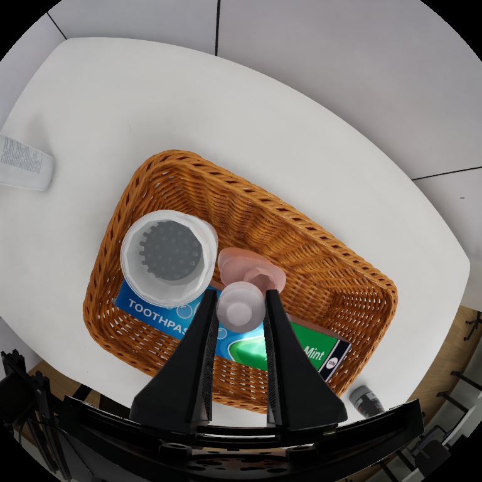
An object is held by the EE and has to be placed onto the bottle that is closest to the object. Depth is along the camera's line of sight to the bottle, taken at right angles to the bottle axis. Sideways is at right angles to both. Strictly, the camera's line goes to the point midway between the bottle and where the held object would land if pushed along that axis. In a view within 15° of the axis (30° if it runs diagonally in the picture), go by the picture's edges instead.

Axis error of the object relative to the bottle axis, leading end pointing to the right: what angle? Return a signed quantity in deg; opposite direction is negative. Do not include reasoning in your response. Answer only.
+7.2
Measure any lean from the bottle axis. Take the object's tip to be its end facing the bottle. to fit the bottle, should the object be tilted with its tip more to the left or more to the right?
left
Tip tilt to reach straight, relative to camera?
4.3° toward the camera.
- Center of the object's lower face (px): (241, 302)
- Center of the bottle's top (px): (261, 287)
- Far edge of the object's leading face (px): (251, 320)
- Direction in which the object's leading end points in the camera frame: [0.03, -0.05, 1.00]
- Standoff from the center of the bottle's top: 6.6 mm
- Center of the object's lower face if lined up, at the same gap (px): (264, 291)
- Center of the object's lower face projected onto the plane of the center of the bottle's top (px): (240, 298)
